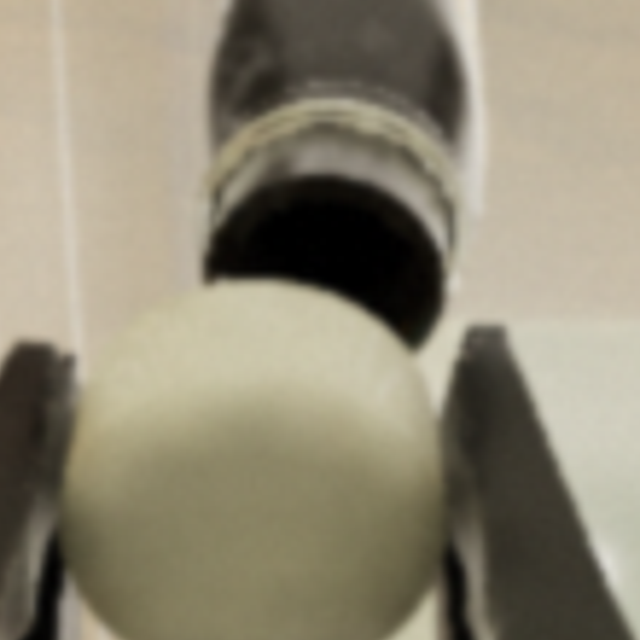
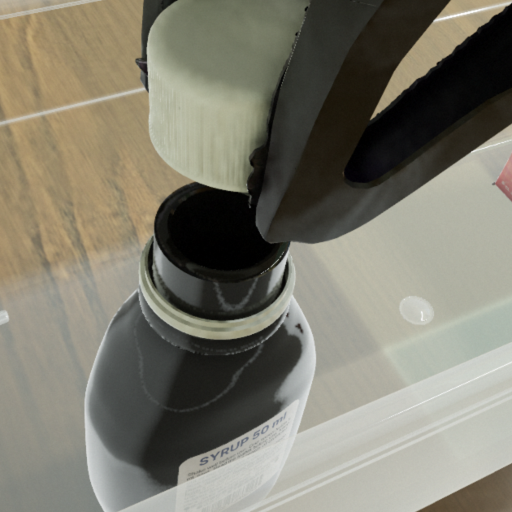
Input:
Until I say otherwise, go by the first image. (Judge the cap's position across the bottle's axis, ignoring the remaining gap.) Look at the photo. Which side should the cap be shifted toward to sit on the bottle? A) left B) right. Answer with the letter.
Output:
B
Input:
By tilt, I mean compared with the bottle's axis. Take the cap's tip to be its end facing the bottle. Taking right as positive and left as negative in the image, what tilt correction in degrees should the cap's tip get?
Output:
5.4°
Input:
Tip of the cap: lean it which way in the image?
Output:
Right
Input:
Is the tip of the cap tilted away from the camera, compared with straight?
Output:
Yes
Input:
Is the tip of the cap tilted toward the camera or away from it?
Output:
away
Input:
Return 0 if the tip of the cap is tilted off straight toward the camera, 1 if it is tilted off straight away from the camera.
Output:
1
